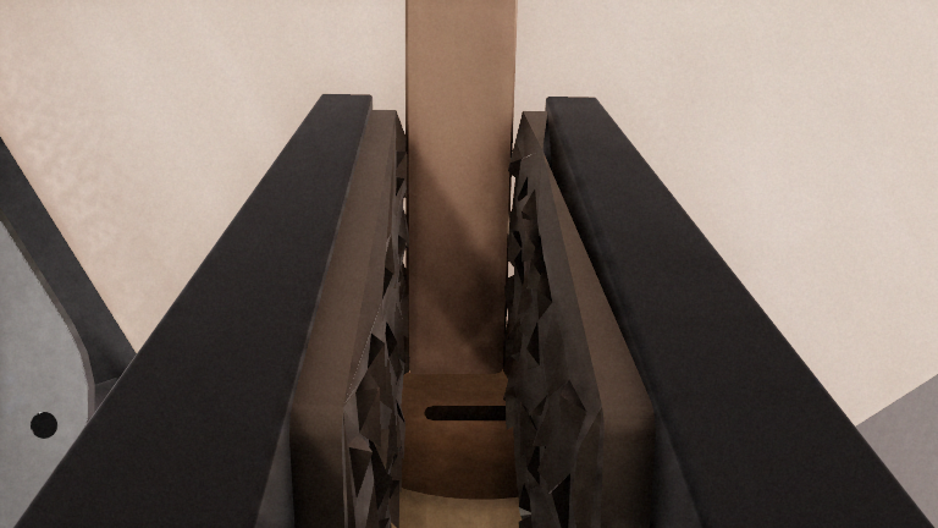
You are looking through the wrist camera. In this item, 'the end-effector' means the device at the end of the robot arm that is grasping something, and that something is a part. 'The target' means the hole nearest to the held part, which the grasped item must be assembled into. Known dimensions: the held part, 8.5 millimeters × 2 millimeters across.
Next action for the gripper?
Shift the part 1.8 mm to the right and 2.1 mm further from the camera. Then slide it straight in.
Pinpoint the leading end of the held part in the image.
(455, 372)
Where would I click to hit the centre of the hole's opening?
(475, 413)
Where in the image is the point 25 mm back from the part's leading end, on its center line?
(460, 81)
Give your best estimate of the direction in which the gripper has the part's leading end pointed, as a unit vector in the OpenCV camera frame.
[-0.02, 0.94, 0.35]
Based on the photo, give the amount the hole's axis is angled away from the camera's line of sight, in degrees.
60°
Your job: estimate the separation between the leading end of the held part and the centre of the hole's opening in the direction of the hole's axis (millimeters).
5.2 mm
